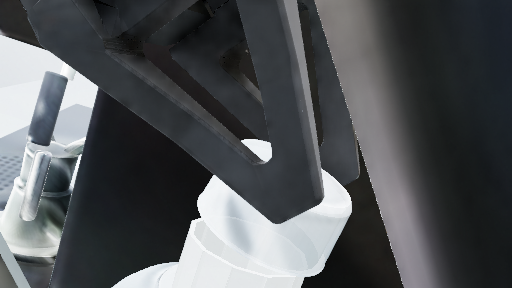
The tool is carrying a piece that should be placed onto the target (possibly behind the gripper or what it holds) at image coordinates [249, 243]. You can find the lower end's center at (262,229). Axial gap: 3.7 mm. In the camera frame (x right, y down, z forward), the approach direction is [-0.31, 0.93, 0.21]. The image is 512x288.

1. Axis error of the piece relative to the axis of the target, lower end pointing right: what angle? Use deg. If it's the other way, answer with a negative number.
-9.0

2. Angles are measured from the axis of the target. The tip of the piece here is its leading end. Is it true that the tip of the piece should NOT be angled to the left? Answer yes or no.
yes

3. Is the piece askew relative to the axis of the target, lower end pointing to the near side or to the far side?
far side

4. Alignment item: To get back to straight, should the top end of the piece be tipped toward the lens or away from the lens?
The top end should be tipped 3.3° away from the lens.

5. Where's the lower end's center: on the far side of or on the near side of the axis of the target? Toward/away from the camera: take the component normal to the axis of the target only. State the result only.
far side

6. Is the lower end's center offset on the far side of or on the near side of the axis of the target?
far side
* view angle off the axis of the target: 67.3°
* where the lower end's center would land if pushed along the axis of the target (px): (258,240)
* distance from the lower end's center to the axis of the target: 6 mm
